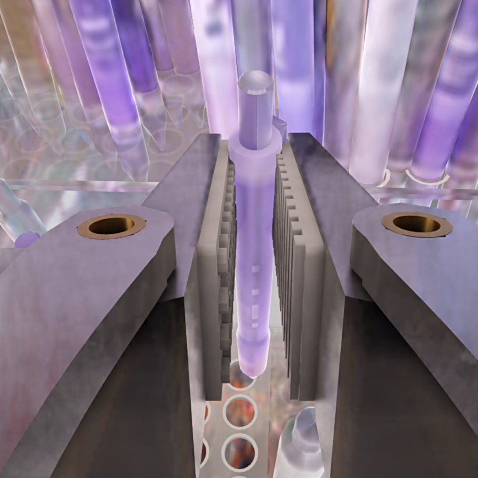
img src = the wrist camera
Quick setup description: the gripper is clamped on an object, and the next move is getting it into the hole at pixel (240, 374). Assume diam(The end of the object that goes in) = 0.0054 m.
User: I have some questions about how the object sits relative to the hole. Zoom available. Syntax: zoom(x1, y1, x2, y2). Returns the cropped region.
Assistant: zoom(210, 320, 310, 420)
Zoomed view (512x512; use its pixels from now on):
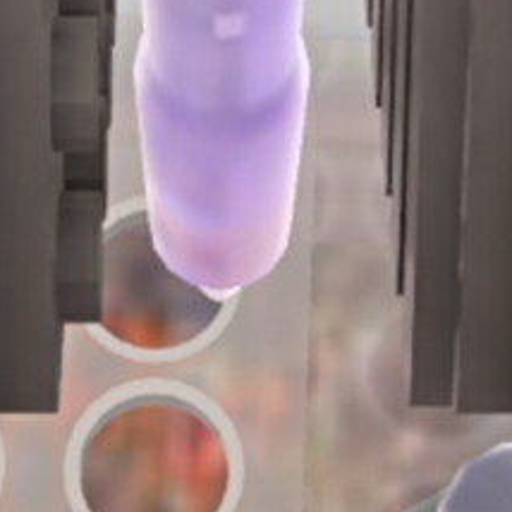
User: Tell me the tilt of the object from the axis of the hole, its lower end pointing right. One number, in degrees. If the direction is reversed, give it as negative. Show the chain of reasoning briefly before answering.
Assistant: Lower end at (219, 293)
30 mm back along its center line: (220, 150)
If it were straight, that would be at (215, 140)
The difference has a component of 4.4 px right
At about 14.41 px/mm, that's 4.4 / 14.41 = 0.3 mm
Its back end leans asin(0.3 / 30) = 1° that way, so its lower end points left
=> -1
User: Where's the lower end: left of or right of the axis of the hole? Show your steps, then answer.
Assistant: Lower end at (219, 293), hole at (155, 276)
Gap along the axis ≈ 0.7 mm
Pushed straight in, it lands at (219, 296)
Its miss has a component of 62.5 px right
Scale that way ≈ 12.58 px/mm
Offset = 62.5 / 12.58 = 5.0 mm
=> Right
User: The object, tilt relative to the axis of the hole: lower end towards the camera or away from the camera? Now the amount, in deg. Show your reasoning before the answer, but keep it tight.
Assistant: Lower end at (219, 293)
30 mm back along its center line: (220, 150)
If it were straight, that would be at (215, 140)
The difference has a component of 10.1 px towards the camera
At about 13.58 px/mm, that's 10.1 / 13.58 = 0.7 mm
Its back end leans asin(0.7 / 30) = 1° that way, so its lower end points away from the camera
=> 1 deg away
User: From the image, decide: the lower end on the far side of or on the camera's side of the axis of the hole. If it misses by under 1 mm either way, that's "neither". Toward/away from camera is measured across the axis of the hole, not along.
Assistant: Camera's side
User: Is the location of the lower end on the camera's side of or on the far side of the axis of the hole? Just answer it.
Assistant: Camera's side
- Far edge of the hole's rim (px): (152, 207)
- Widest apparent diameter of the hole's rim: 145 px
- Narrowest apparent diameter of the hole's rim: 139 px
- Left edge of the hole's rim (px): (83, 280)
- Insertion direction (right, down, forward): [0.03, 0.58, 0.81]
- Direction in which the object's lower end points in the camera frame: [0.02, 0.56, 0.83]
